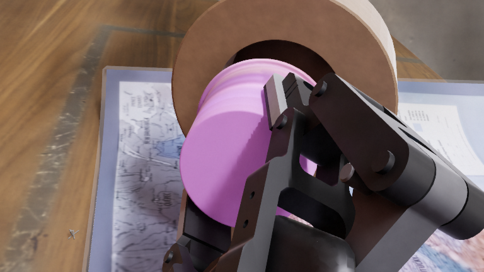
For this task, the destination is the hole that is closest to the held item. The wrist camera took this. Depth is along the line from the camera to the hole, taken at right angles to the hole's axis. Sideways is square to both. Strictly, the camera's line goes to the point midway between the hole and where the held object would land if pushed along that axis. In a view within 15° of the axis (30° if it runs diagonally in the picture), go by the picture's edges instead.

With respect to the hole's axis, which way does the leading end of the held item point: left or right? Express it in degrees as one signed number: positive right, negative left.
-1

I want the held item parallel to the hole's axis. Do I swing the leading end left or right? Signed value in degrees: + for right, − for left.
+1

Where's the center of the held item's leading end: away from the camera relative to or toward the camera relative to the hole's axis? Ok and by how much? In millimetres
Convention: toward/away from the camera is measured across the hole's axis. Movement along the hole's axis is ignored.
away, 5 mm

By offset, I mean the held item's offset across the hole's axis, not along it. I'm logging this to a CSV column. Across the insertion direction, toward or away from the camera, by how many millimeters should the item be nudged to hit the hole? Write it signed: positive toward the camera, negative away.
5

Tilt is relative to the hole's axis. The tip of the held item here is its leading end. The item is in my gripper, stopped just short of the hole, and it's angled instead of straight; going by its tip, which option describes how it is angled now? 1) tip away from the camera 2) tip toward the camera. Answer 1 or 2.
1
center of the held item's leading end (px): [263, 125]
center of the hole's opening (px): [277, 104]
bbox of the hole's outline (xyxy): [215, 39, 344, 161]
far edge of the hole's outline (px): [252, 153]
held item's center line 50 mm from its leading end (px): [244, 168]
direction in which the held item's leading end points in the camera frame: [0.20, -0.36, 0.91]
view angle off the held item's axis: 22 deg
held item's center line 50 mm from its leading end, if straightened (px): [236, 178]
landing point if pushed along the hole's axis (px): [272, 109]
